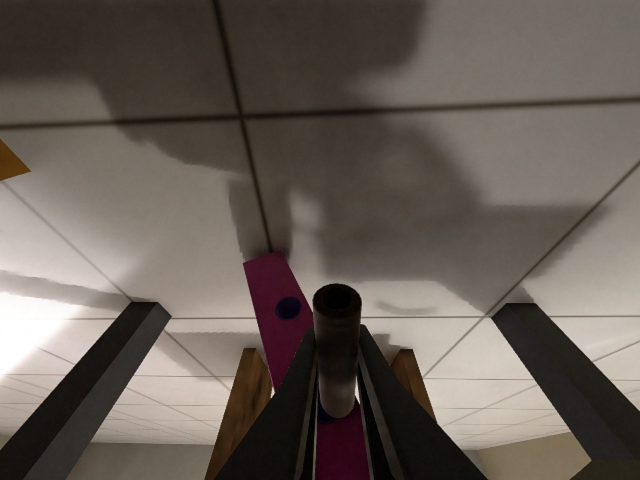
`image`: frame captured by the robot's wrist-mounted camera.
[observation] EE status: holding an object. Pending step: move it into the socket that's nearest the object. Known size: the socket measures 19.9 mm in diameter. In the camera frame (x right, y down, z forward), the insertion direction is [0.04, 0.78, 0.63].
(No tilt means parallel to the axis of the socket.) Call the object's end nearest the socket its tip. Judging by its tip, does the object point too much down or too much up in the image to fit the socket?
down

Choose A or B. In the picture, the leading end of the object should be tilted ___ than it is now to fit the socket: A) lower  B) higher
B
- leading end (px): (337, 397)
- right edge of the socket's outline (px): (342, 398)
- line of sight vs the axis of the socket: 12°
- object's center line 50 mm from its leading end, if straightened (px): (338, 364)
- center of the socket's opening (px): (325, 398)
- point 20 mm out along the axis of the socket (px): (324, 388)
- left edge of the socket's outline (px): (308, 398)
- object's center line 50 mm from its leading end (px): (336, 339)
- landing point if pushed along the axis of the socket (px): (337, 400)

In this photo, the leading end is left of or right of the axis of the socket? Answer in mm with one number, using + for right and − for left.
+6.9
